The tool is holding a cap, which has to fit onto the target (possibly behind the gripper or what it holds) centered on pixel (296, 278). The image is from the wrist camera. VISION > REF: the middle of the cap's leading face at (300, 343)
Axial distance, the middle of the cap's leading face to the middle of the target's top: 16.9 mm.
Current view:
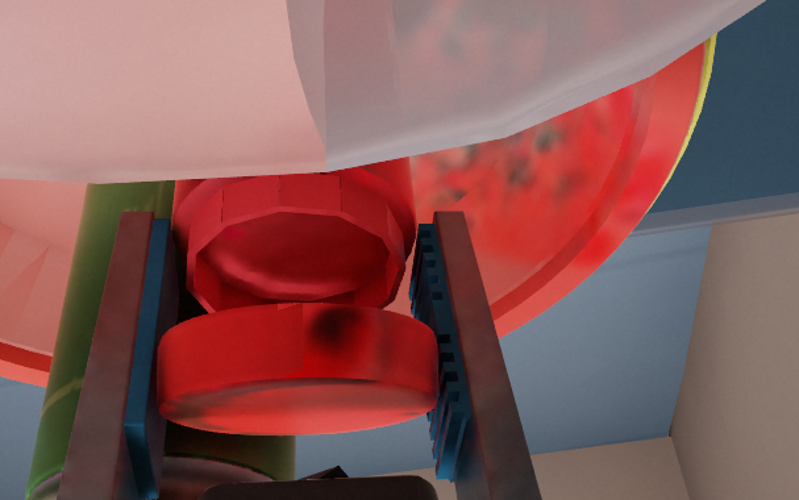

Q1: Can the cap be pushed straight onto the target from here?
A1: Not yet. Tilt the cap's tail end 16.5° to the near side, pivoting on its leading end. Move the cap 3.7 mm to the far side. Then slide it straight on.
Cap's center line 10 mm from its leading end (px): (300, 400)
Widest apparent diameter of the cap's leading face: 278 px
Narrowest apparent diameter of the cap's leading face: 76 px
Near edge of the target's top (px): (296, 206)
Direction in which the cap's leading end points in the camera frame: [-0.05, -0.93, 0.37]
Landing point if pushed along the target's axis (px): (299, 266)
